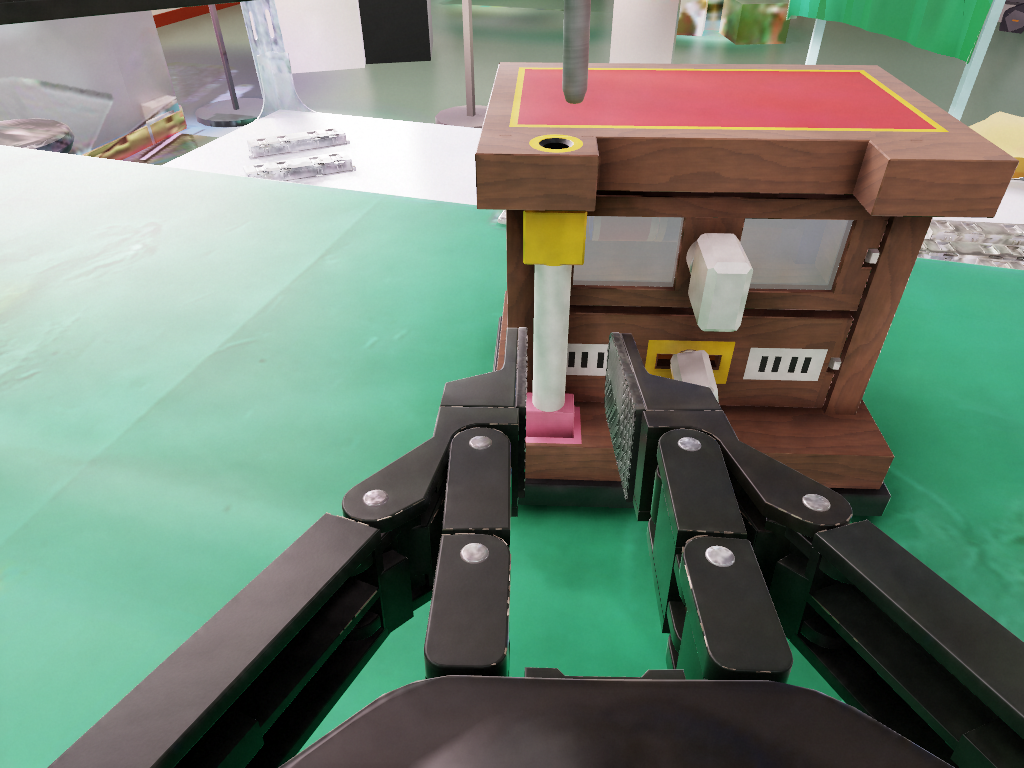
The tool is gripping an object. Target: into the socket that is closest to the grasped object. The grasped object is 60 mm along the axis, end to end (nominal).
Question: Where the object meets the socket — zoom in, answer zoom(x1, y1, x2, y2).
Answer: zoom(470, 0, 720, 250)
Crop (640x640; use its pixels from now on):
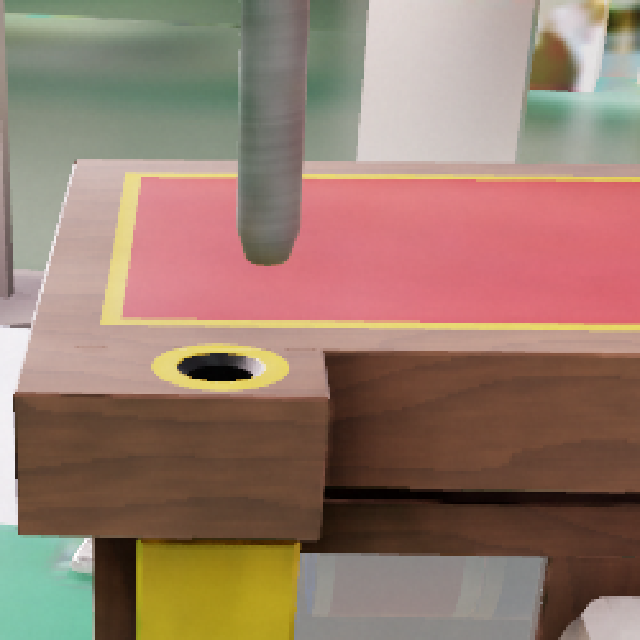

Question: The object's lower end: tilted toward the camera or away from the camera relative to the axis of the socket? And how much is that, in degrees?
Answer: 1° away

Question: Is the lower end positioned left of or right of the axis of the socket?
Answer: right

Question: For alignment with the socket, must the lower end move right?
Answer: no

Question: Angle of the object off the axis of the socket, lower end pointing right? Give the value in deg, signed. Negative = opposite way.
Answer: 1

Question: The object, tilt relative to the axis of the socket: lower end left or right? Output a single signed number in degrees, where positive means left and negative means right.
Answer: -1

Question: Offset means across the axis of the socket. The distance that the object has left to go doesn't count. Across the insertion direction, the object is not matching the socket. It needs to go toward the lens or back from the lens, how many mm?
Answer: Toward the lens, 5.7 mm.

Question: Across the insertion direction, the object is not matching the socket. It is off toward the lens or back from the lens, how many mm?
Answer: Back from the lens, 5.7 mm.
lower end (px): (267, 260)
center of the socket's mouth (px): (220, 366)
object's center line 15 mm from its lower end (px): (272, 85)
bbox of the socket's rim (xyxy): [182, 354, 258, 379]
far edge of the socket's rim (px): (221, 353)
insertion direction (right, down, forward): [0.00, 0.79, 0.61]
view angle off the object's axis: 73°
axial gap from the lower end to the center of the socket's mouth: 8.1 mm
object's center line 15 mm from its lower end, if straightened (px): (276, 84)
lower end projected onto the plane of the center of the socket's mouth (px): (263, 347)
